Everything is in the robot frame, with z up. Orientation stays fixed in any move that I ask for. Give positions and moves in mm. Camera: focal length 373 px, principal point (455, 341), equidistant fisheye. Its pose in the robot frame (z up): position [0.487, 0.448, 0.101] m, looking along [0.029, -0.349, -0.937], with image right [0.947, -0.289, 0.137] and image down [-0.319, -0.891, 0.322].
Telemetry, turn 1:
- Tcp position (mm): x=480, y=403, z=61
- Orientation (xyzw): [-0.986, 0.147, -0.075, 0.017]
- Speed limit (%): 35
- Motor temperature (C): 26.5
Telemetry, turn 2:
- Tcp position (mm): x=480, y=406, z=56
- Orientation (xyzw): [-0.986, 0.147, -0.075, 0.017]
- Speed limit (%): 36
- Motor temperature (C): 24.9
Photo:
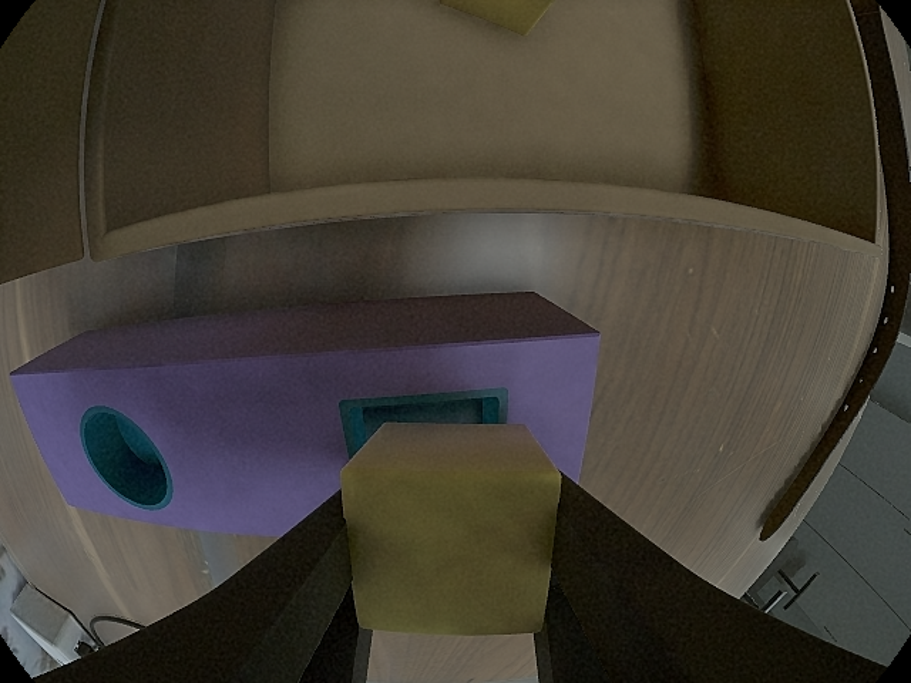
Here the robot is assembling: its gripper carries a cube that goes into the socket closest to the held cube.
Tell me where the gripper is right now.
x=480, y=406, z=56

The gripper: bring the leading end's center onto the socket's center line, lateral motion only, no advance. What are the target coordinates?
x=476, y=407, z=56

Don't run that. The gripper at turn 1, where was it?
x=480, y=403, z=61

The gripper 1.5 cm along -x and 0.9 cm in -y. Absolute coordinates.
x=465, y=397, z=56
